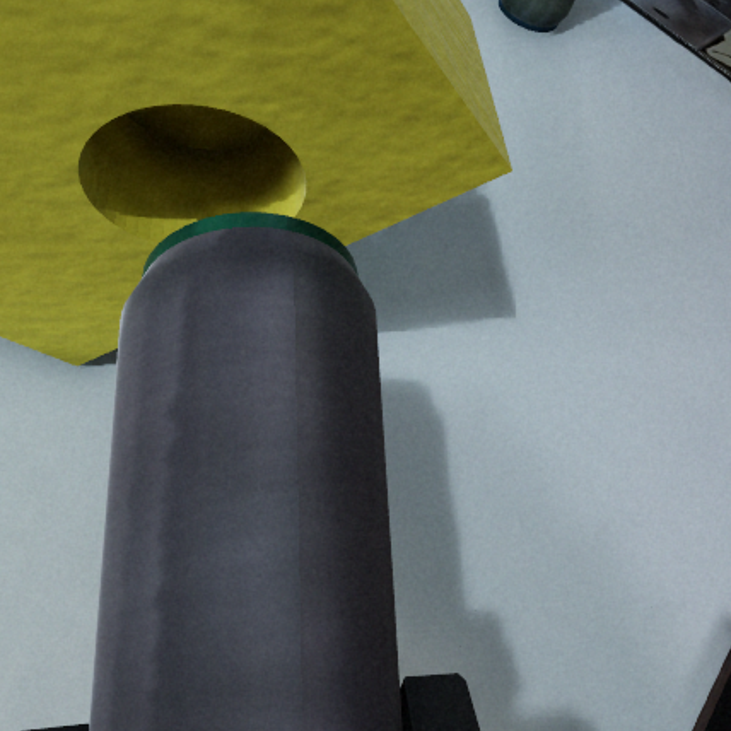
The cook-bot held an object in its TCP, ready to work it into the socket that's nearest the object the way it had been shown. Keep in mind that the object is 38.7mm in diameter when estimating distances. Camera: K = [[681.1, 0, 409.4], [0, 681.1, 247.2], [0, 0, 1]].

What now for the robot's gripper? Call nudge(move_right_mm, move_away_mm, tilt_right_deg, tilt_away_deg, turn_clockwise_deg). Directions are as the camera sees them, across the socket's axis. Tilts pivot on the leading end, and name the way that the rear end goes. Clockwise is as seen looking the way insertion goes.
nudge(-10.6, 7.8, 0, 6, 0)
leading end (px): [253, 285]
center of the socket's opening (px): [197, 186]
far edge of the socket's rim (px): [196, 249]
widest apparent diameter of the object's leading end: 215 px
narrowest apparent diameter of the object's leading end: 131 px
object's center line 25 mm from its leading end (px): [253, 423]
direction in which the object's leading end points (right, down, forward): [-0.15, -0.75, 0.65]
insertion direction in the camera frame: [-0.12, -0.81, 0.58]
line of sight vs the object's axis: 51°
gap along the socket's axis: 27 mm
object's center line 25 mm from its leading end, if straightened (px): [250, 431]
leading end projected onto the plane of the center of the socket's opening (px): [256, 163]
